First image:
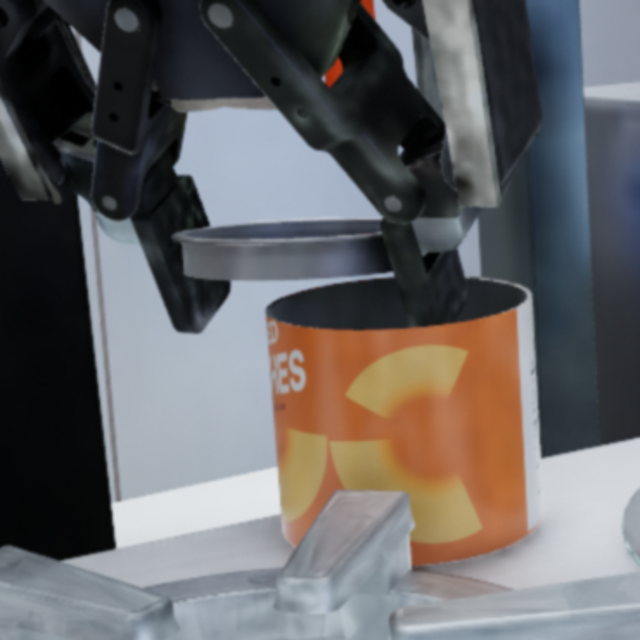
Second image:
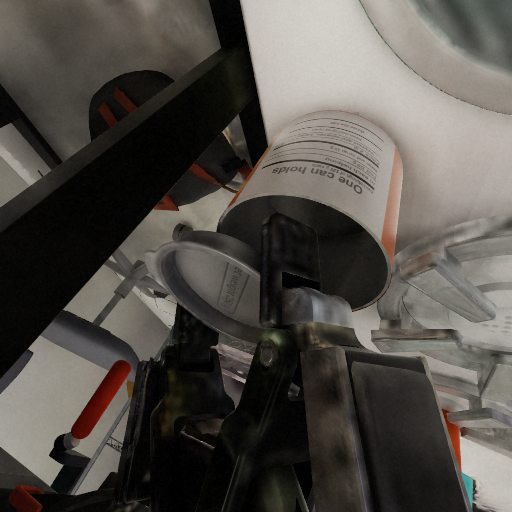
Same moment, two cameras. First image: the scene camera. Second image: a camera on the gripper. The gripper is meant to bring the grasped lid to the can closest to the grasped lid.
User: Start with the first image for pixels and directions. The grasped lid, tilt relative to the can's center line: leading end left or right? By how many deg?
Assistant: left, 1°
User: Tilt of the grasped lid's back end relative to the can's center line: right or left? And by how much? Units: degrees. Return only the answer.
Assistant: right, 1°
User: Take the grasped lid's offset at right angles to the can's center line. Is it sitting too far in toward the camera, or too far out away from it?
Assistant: Too far out away from it
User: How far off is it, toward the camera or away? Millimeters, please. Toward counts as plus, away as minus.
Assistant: -19.3 mm
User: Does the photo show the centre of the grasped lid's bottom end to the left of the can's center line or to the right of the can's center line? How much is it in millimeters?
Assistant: left, 22.5 mm
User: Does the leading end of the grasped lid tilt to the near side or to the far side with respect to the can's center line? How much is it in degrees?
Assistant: near side, 4°
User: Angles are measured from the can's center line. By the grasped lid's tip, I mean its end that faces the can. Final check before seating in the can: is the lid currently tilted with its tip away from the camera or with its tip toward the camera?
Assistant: It is tilted with its tip 4° toward the camera.
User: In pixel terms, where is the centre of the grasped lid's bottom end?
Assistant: (304, 267)
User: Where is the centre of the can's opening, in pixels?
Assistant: (398, 302)
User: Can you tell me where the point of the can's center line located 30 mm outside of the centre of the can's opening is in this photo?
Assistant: (390, 179)
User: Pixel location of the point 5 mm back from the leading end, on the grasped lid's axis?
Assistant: (303, 247)
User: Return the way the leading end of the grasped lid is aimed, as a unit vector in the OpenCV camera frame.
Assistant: [0.04, 0.99, 0.09]
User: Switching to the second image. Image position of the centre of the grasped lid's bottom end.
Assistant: (233, 285)
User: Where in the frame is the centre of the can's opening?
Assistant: (295, 264)
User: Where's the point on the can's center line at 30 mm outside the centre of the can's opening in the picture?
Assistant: (267, 337)
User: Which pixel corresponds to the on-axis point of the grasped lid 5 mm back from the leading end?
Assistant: (227, 294)
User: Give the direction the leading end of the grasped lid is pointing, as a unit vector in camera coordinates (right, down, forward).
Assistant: [0.43, -0.69, 0.59]
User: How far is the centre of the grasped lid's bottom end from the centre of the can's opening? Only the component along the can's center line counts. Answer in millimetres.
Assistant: 6.8 mm
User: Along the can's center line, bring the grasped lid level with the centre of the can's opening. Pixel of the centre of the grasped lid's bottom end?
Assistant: (239, 273)
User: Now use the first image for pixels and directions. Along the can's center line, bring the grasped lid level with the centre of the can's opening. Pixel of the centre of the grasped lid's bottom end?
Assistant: (306, 293)
